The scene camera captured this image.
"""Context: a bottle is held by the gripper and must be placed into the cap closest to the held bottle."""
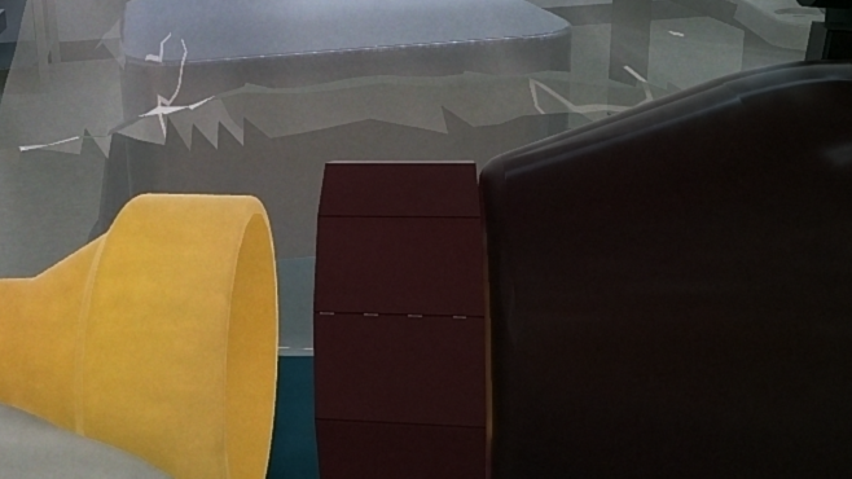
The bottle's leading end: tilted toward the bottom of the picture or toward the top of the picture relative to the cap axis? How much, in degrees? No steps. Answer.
down, 1°

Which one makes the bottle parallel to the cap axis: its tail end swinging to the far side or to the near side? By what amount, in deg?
0°

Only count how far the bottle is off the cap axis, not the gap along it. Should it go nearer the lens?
No

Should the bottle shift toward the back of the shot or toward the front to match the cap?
Toward the back
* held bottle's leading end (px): (331, 328)
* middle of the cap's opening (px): (254, 360)
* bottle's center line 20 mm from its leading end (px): (524, 335)
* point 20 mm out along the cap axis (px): (410, 369)
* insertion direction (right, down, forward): [-0.97, 0.00, 0.23]
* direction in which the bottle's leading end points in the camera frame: [-0.97, 0.01, 0.23]
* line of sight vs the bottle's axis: 85°
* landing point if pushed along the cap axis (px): (222, 323)
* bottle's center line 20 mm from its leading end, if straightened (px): (524, 338)
